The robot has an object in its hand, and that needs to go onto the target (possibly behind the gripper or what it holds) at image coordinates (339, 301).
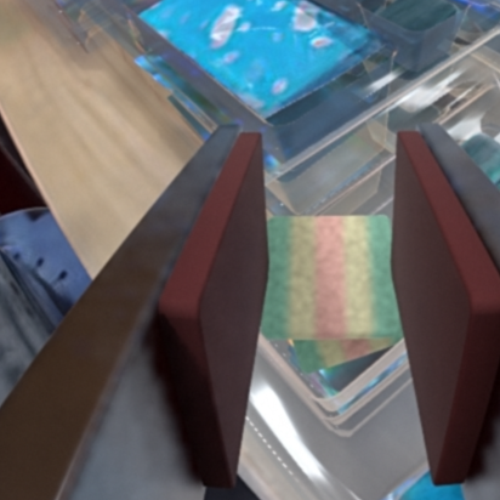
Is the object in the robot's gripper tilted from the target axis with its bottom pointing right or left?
Left
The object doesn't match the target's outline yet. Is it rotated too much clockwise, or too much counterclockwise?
It's rotated too much clockwise.
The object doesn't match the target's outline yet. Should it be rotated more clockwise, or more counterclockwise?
It should be rotated more counterclockwise.
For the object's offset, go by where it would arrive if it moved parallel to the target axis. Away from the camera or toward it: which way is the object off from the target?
toward
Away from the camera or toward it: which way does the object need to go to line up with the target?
away
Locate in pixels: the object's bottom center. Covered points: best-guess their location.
(329, 278)
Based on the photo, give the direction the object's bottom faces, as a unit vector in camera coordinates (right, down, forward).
[0.01, 0.66, 0.75]
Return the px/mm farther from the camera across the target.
4.9
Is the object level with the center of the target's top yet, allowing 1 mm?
No
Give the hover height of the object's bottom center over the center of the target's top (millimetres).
12.5 mm
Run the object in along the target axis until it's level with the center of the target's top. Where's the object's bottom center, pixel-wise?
(335, 310)
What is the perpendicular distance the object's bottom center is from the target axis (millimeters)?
1.9 mm
